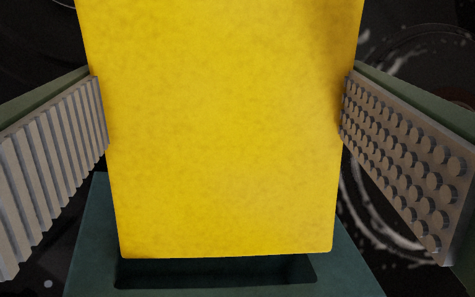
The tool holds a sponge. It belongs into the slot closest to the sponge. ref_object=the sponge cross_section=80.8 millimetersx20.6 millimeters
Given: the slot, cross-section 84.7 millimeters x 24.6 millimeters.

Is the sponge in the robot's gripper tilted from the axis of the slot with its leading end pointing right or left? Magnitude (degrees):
Right, 14 degrees
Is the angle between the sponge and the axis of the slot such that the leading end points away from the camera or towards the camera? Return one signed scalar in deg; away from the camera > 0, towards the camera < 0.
-3
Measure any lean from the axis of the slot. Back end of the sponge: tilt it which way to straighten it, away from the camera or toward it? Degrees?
Toward the camera, 3°
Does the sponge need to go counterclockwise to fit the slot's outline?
Yes
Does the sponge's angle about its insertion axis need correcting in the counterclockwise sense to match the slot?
Yes.
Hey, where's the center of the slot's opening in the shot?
[220, 262]
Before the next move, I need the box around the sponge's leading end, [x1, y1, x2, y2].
[120, 222, 332, 262]
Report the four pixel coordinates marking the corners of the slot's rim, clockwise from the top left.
[117, 239], [300, 240], [320, 284], [111, 291]
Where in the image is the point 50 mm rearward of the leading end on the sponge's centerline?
[224, 125]
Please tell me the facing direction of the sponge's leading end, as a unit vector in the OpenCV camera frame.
[0.01, 0.90, 0.43]
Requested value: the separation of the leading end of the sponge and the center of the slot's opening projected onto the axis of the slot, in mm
13 mm
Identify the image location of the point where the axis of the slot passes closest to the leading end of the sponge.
[227, 240]
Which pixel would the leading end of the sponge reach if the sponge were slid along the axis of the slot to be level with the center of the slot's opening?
[220, 262]
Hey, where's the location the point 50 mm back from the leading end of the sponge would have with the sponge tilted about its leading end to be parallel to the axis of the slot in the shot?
[258, 135]
